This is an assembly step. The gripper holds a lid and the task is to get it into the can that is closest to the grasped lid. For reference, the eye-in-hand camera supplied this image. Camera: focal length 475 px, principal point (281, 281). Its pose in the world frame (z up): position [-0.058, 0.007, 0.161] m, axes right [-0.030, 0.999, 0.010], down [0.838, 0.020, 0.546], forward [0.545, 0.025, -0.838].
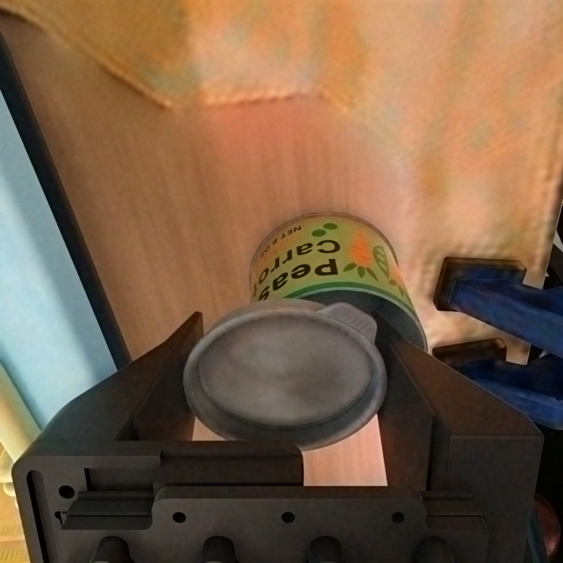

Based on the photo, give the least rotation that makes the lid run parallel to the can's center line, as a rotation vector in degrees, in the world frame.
[-1, -2, 0]

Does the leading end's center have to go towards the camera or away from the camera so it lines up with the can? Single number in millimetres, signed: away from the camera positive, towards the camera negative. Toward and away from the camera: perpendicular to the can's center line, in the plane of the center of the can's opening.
5

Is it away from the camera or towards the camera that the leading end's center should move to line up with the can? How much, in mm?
away, 5 mm

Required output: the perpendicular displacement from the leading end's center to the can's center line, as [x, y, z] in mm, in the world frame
[2.3, 18.2, 0.0]

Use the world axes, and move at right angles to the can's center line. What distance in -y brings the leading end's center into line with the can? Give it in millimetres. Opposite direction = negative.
-18

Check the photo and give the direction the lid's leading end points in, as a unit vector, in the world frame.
[-0.03, 0.01, -1.00]

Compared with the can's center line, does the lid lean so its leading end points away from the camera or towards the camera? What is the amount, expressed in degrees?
towards, 2°

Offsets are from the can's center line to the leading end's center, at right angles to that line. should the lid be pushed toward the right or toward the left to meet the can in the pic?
toward the right

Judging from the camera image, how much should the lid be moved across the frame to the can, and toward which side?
18 mm toward the right

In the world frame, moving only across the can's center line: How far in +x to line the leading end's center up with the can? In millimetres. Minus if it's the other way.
2

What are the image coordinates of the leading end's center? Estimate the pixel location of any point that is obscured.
(284, 368)

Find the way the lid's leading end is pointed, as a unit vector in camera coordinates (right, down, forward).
[0.00, -0.57, 0.82]

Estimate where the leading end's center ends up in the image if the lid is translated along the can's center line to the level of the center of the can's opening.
(284, 356)

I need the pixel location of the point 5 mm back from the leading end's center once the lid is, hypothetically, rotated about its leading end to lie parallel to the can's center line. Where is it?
(285, 379)

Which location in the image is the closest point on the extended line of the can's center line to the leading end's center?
(338, 374)
